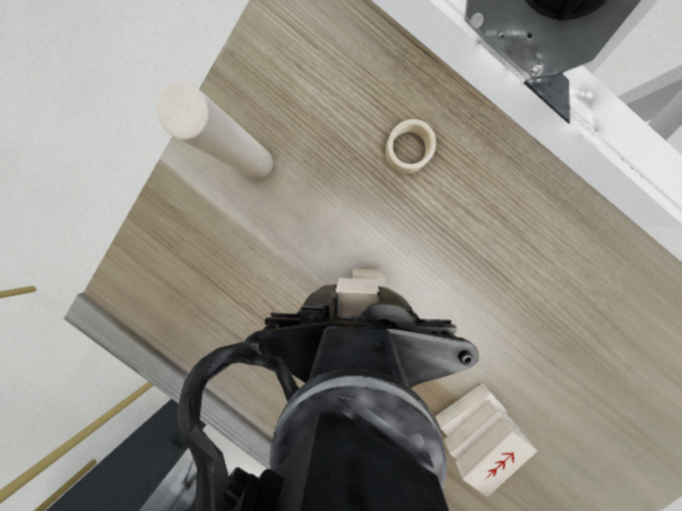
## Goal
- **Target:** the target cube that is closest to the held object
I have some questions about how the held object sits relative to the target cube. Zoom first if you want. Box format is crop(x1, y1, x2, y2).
crop(300, 230, 410, 340)
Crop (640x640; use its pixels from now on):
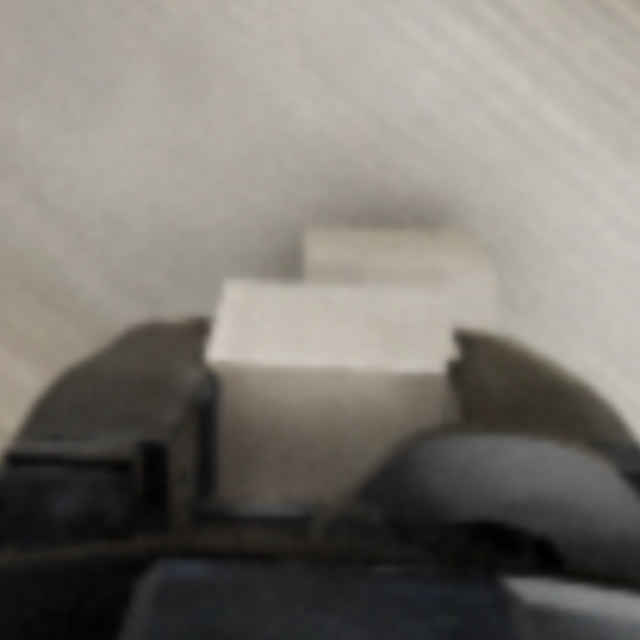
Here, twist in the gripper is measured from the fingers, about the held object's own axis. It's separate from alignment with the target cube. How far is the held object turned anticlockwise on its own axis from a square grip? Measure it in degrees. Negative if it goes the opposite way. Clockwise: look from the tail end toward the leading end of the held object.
-0.9
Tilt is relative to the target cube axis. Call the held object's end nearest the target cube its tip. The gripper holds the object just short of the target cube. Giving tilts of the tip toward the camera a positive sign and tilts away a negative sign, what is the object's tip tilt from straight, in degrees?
+4.6°
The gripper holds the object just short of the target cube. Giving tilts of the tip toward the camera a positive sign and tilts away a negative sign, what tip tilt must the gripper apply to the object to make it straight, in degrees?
-4.6°
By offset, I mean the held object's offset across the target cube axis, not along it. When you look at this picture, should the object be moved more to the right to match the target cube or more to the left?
right
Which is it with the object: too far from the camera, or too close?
Too close to the camera, 3 mm.
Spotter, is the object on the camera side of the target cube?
Yes
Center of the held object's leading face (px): (329, 385)
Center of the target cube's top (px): (396, 359)
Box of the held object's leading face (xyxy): [221, 280, 441, 489]
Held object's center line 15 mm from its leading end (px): (328, 434)
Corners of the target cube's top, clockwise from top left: (302, 261), (498, 267), (490, 456), (297, 447)
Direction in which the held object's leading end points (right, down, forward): [0.08, -0.20, 0.98]
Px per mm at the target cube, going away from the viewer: 6.5
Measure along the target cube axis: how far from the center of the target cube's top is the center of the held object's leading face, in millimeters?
Hard to tell from this far: probably 3 to 22 mm. A closer look would help.
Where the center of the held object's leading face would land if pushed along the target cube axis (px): (328, 347)
